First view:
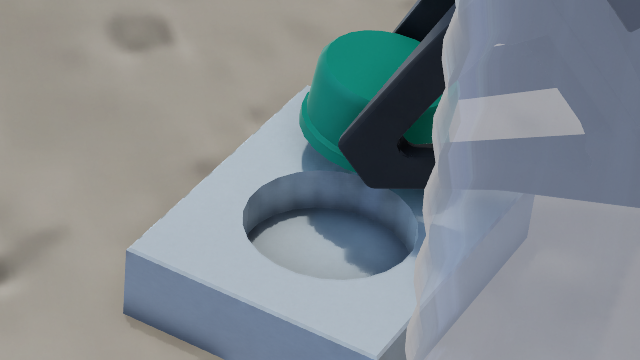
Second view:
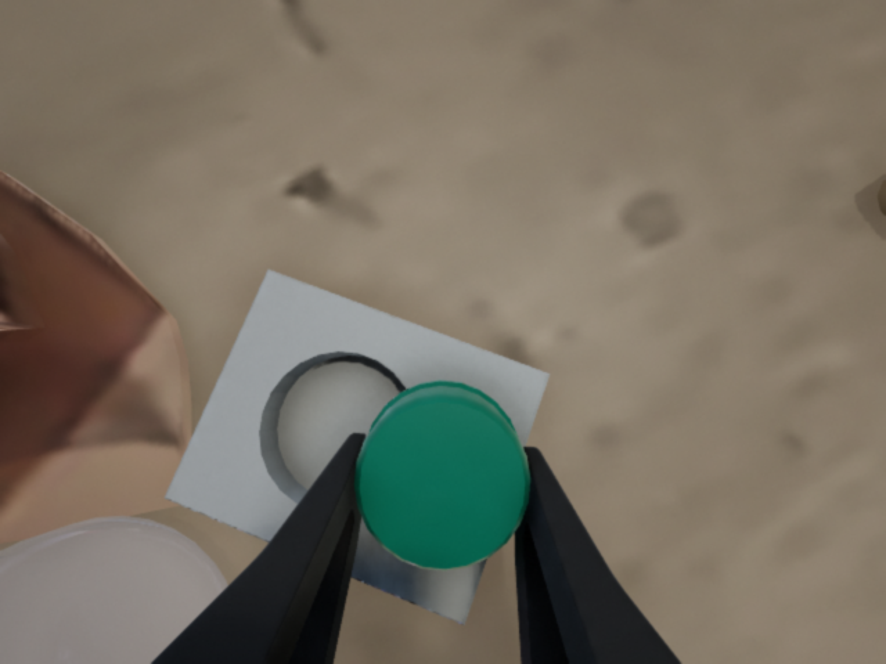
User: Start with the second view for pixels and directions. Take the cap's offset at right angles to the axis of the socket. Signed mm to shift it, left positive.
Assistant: 27.7 mm
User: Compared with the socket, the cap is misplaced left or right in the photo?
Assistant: Right
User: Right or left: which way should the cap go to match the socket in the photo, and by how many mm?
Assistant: Left, 27.7 mm
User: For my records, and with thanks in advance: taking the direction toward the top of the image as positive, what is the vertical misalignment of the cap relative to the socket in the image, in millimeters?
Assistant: -5.5 mm
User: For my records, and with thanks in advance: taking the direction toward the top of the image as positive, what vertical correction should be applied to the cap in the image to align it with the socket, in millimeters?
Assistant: +5.5 mm
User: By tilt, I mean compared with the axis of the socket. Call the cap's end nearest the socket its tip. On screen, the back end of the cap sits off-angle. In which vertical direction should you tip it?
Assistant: Up
